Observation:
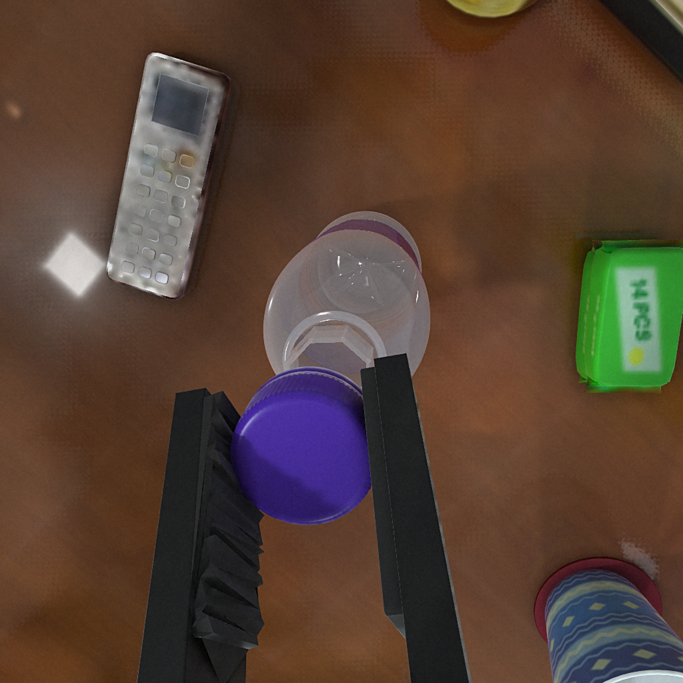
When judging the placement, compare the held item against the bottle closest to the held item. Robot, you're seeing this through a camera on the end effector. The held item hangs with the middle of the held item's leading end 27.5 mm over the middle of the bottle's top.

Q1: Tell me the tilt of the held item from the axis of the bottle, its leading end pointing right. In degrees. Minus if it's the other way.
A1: -1
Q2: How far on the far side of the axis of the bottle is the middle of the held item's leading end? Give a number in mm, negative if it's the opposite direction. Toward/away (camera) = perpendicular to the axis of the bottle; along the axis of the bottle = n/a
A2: +2.3
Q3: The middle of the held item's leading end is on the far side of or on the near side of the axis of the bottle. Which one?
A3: Far side
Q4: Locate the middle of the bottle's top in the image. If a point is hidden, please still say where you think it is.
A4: [328, 379]
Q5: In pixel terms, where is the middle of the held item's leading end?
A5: [312, 428]
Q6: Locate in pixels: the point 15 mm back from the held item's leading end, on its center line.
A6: [303, 459]
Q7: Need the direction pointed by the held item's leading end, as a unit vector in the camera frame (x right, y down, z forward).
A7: [0.07, -0.28, 0.96]
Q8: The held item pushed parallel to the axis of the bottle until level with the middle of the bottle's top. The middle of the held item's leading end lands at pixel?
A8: [325, 387]
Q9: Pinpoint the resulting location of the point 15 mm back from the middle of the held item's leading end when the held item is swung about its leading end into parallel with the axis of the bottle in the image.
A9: [302, 458]
